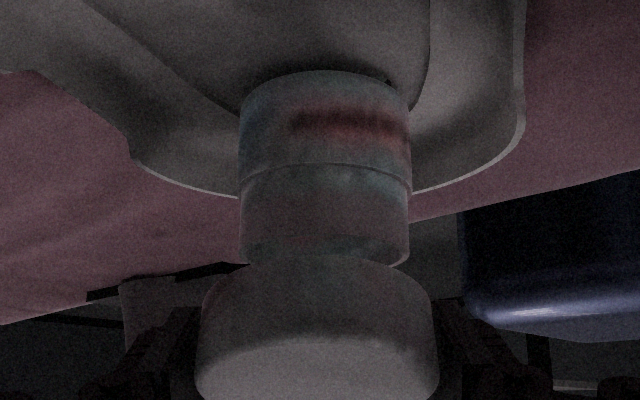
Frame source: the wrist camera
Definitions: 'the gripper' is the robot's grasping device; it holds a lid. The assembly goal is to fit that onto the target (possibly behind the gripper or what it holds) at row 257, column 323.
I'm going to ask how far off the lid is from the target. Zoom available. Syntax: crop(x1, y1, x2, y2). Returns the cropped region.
crop(90, 20, 470, 400)
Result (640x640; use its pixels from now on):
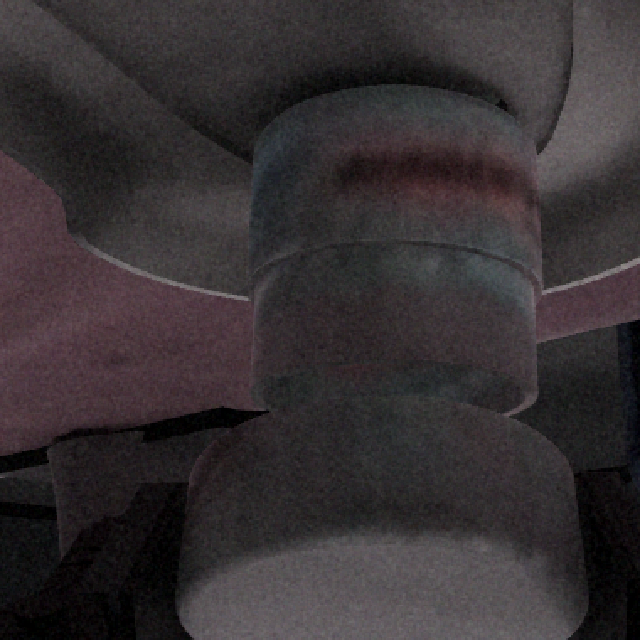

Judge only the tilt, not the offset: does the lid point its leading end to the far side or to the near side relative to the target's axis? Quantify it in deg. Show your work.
If it were straight, the lid would be seen about 82° from end-on
It's seen about 63° from end-on
Its rear end leans 82 - 63 = 19° to the near side, so its leading end points to the far side
=> far side, 19°

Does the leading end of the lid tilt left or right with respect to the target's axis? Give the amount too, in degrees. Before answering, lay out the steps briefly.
Leading end at [381, 495]
10 mm back along its center line: [382, 560]
If it were straight, that would be at [381, 565]
The difference has a component of 1.0 px right
At about 7.07 px/mm, that's 1.0 / 7.07 = 0.1 mm
Its rear end leans asin(0.1 / 10) = 1° that way, so its leading end points left
=> left, 1°

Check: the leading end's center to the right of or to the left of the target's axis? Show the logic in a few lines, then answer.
Leading end at [381, 495], target at [393, 400]
Gap along the axis ≈ 16.2 mm
Pushed straight on, it lands at [382, 387]
Its miss has a component of 11.1 px left
Scale that way ≈ 6.46 px/mm
Offset = 11.1 / 6.46 = 1.7 mm
=> left

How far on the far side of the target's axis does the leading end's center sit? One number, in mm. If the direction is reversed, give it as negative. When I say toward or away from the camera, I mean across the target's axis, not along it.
-8.3

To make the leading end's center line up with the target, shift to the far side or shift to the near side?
far side

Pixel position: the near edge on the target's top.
[394, 361]

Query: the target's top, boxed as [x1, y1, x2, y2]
[252, 361, 537, 429]

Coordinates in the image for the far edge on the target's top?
[392, 429]

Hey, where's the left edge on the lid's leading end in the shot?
[190, 496]

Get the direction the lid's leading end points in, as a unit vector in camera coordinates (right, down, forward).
[-0.01, -0.80, 0.60]

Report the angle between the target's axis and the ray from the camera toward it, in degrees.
77°

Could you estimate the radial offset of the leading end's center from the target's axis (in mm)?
8.5 mm
